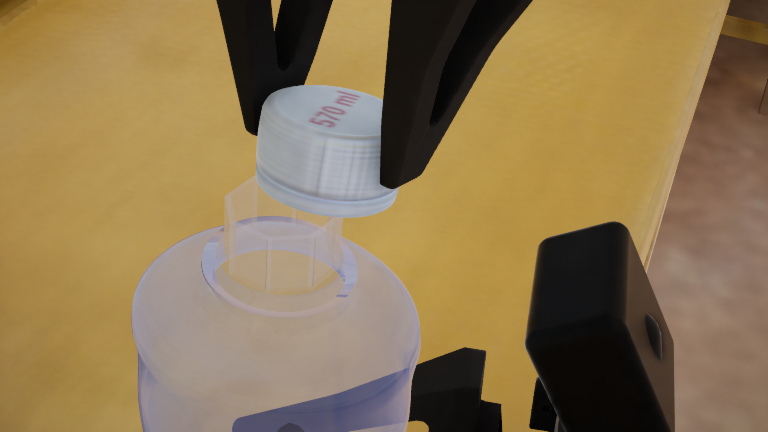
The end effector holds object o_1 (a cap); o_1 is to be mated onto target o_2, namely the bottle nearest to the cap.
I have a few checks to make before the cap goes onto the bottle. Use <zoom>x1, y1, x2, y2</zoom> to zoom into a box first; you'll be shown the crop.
<zoom>180, 30, 500, 350</zoom>
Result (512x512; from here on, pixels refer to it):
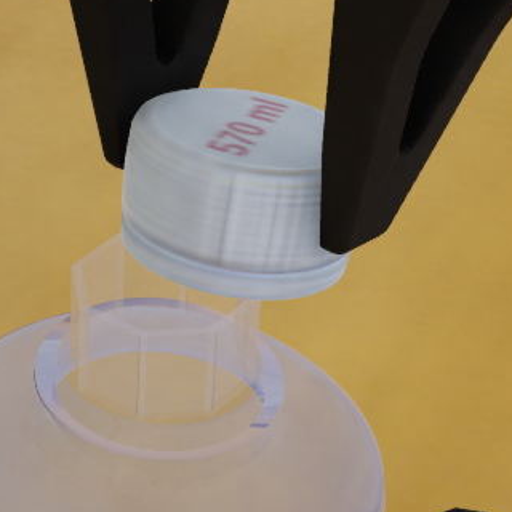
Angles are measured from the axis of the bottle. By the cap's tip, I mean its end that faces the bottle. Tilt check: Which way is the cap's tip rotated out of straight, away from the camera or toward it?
The tip is rotated 10° toward the camera.
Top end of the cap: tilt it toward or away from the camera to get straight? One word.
toward
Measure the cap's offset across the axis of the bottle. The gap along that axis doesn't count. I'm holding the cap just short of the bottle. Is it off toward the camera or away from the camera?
It's off toward the camera.
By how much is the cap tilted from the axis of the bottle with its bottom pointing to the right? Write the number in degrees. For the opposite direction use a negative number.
-6
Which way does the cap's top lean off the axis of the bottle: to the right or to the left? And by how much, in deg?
Right, 6 degrees
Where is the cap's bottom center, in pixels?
(233, 249)
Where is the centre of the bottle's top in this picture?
(165, 280)
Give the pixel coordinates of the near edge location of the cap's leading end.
(234, 299)
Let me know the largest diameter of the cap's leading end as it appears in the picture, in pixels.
228 px
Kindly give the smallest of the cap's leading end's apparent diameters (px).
93 px
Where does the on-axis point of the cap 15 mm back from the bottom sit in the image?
(250, 151)
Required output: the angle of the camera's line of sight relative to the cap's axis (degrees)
66 degrees
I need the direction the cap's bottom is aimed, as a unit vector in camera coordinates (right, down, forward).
[-0.17, 0.89, 0.42]
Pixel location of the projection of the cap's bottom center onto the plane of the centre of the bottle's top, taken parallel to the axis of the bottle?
(230, 292)
